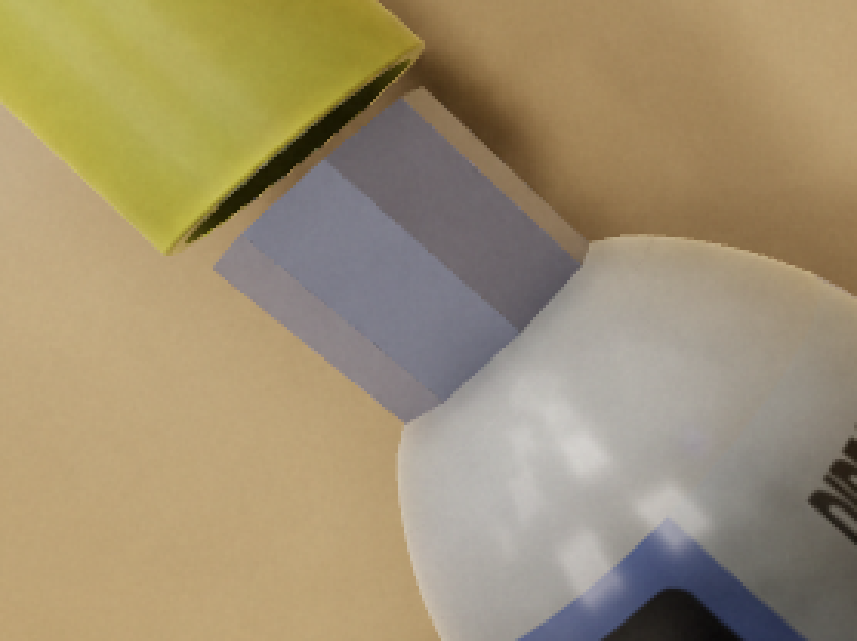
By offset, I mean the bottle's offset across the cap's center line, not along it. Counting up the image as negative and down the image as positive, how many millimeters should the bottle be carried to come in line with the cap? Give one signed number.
-0.6 mm
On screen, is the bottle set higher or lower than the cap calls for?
lower
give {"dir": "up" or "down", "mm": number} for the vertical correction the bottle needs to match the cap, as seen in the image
{"dir": "up", "mm": 0.6}
